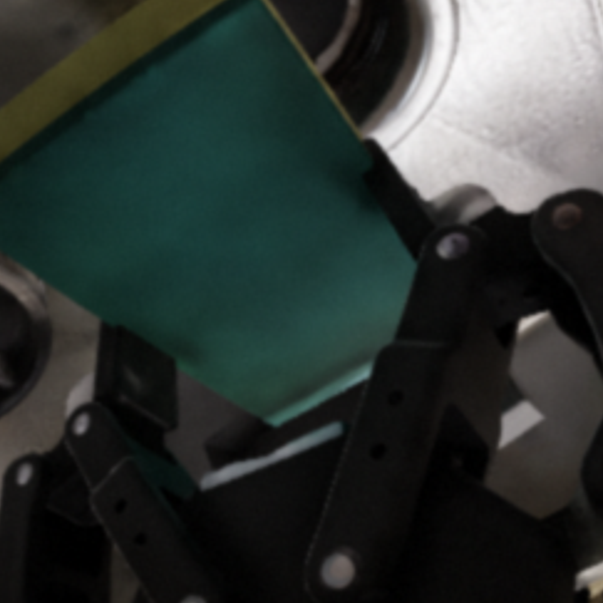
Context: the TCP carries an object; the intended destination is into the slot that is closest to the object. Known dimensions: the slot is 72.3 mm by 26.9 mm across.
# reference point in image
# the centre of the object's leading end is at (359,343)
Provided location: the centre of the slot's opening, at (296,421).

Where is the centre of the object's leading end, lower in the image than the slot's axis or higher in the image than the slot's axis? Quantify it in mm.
31.6 mm higher
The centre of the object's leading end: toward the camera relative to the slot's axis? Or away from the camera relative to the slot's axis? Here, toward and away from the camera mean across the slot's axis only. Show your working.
Leading end at (359,343), slot at (296,421)
Gap along the axis ≈ 6.4 mm
Pushed straight in, it lands at (368,348)
Its miss has a component of 29.3 px toward the camera
Scale that way ≈ 2.65 px/mm
Offset = 29.3 / 2.65 = 11.1 mm
=> Toward
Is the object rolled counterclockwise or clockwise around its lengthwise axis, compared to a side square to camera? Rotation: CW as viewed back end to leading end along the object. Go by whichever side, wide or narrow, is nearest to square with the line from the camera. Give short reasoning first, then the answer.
Across its leading end, its midline runs from (265,396) to (458,284)
Square to the camera, that would run from (280,423) to (437,260)
So it's rolled about 19° clockwise
=> Clockwise
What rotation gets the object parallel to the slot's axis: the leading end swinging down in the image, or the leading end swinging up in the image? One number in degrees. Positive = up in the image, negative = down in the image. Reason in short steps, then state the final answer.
Leading end at (359,343)
50 mm back along its center line: (281,268)
If it were straight, that would be at (276,285)
The difference has a component of 18.4 px up in the image
At about 3.87 px/mm, that's 18.4 / 3.87 = 4.8 mm
Its back end leans asin(4.8 / 50) = 6° that way, so its leading end points down in the image
=> 6
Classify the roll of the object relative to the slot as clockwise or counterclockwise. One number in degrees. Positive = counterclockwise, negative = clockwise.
-4
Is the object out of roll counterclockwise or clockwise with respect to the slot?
Clockwise
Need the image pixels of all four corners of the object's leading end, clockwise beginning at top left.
(255,364), (441,255), (476,316), (276,429)
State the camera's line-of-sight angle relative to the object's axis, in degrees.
34
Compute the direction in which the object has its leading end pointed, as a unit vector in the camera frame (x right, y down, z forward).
[0.45, 0.52, 0.73]
